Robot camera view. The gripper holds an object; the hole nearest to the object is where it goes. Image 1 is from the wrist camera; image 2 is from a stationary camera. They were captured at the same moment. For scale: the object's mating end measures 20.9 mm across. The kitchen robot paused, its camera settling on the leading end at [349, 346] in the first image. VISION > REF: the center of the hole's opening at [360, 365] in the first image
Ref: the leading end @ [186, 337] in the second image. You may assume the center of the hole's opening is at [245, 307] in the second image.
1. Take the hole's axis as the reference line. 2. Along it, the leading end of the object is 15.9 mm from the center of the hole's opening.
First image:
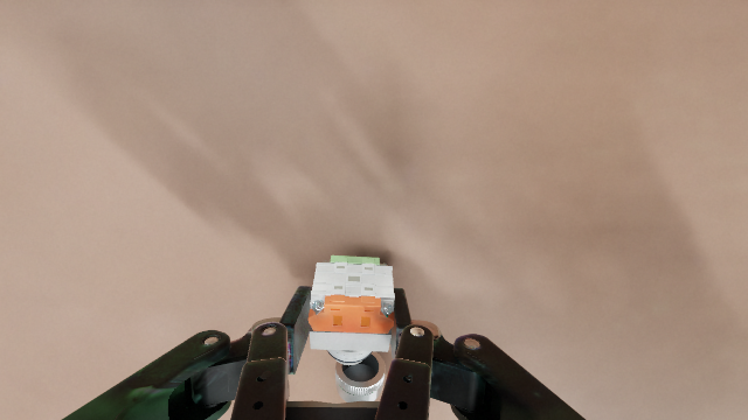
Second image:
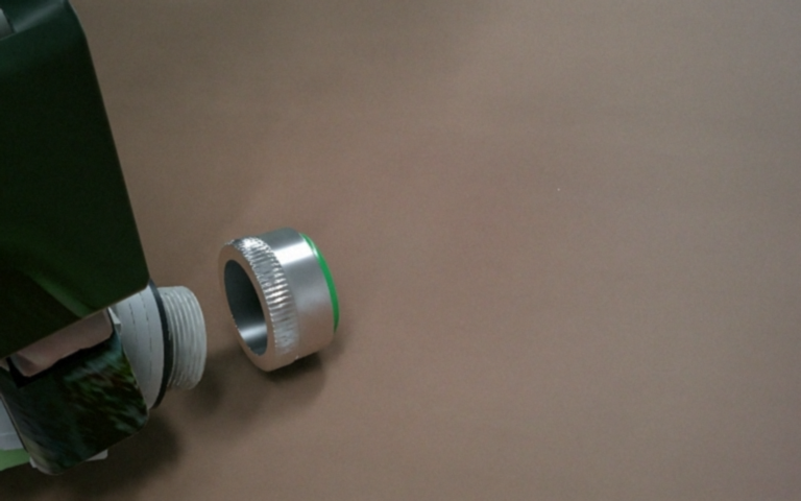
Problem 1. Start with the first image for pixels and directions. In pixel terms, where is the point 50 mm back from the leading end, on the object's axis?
[353, 286]
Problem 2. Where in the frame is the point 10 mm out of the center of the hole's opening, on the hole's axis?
[361, 352]
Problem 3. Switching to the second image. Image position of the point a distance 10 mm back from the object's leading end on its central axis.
[139, 341]
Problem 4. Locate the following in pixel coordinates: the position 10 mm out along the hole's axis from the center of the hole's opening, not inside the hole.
[201, 322]
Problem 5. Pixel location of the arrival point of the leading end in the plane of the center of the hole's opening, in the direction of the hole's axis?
[257, 313]
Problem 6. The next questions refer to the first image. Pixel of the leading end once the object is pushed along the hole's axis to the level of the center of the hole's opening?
[348, 368]
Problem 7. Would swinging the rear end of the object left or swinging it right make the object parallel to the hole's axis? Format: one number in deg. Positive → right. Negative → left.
-1.1
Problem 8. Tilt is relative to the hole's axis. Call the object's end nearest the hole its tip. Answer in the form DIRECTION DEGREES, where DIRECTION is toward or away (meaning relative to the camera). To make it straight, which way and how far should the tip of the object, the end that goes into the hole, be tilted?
toward 14.9
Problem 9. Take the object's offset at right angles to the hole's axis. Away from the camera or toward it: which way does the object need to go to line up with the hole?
away
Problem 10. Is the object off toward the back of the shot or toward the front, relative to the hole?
Toward the front
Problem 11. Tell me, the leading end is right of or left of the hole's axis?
left
